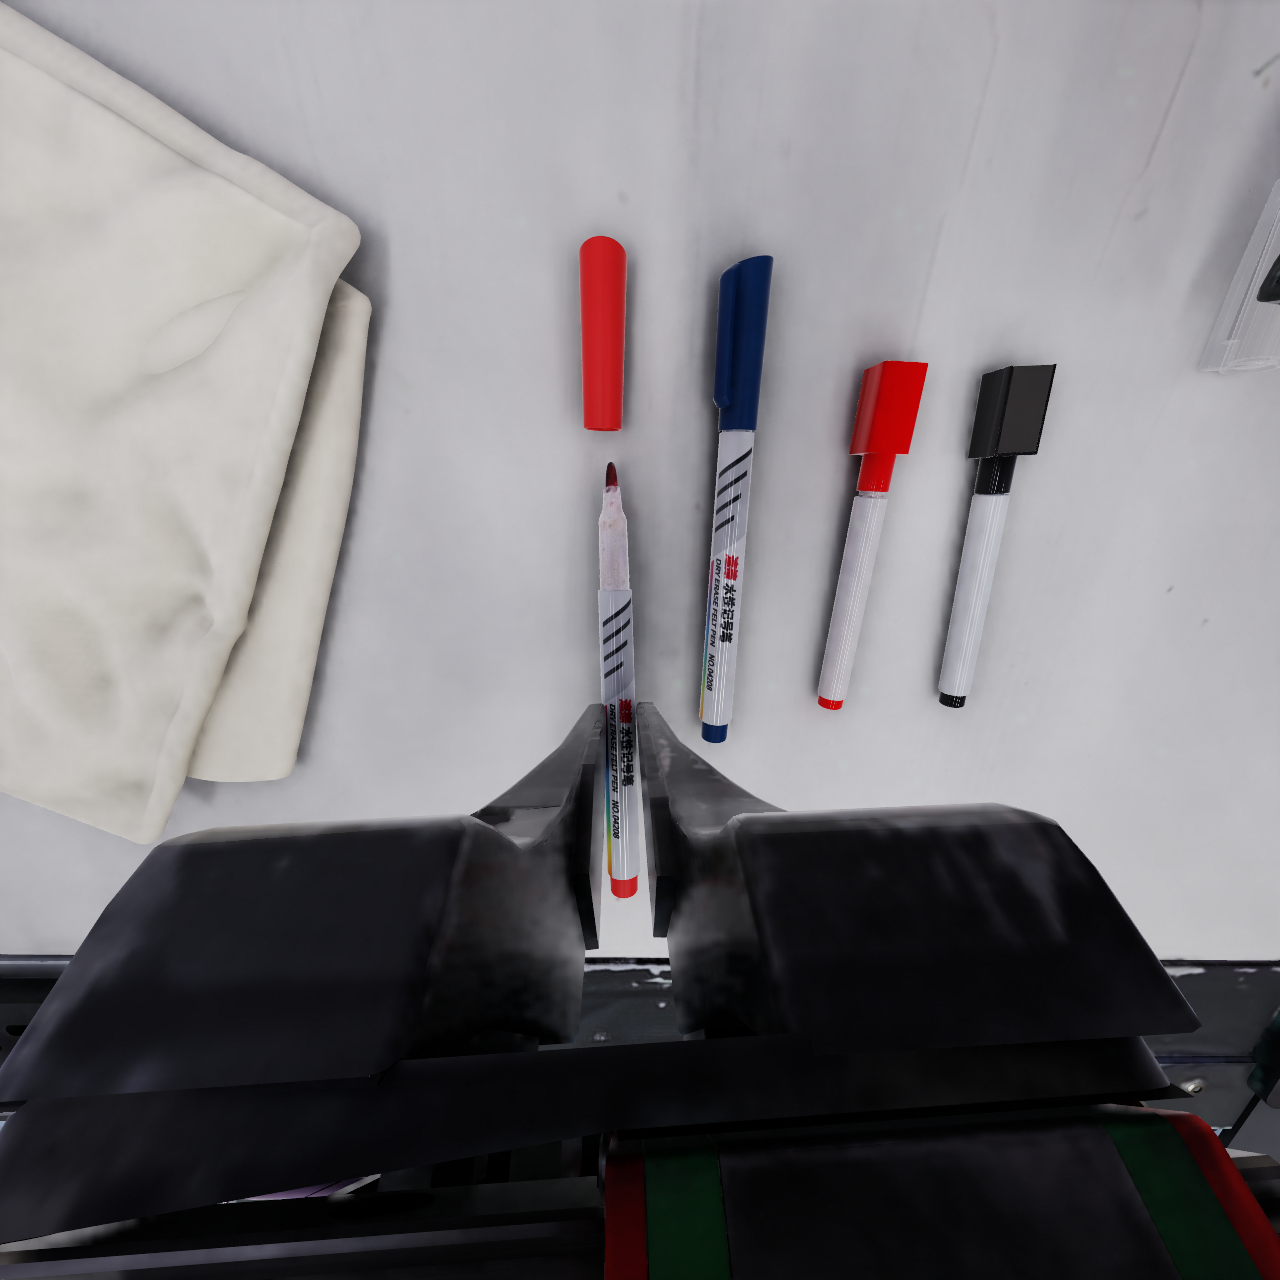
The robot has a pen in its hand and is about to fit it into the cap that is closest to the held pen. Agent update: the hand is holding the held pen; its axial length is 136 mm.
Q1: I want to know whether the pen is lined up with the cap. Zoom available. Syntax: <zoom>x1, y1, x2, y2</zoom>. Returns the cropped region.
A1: <zoom>520, 400, 680, 560</zoom>
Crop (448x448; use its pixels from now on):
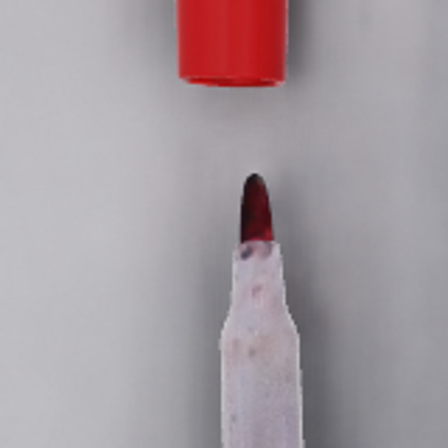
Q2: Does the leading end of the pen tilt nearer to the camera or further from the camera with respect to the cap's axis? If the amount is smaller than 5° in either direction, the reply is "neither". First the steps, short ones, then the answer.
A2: If it were straight, the pen would be seen about 88° from end-on
It's seen about 78° from end-on
Its tail end leans 88 - 78 = 10° nearer to the camera, so its leading end points further from the camera
=> Further
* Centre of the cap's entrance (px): [231, 82]
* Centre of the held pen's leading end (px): [254, 174]
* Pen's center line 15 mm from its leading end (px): [259, 325]
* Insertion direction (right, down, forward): [0.03, -0.94, -0.33]
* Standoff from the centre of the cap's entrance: 8.7 mm
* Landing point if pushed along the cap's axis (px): [255, 81]
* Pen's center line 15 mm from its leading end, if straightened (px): [253, 325]
